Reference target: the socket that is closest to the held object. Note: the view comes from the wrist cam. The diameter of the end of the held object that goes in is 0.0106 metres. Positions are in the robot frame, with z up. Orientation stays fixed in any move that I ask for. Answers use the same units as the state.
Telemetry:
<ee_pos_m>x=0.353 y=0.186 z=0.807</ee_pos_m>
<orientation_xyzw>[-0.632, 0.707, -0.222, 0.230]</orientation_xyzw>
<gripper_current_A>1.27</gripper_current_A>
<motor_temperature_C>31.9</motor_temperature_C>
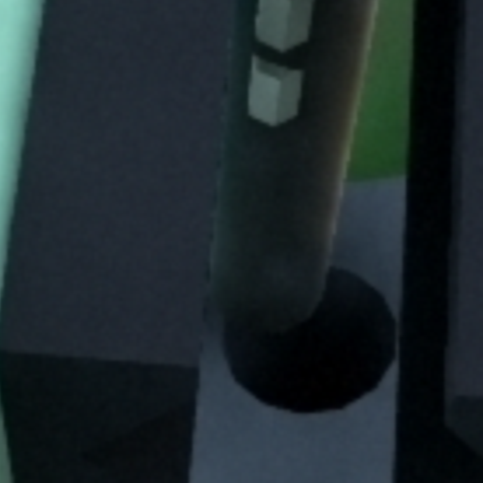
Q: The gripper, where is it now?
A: x=0.353 y=0.186 z=0.807

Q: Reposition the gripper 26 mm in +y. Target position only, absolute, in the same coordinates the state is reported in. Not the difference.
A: x=0.353 y=0.212 z=0.807
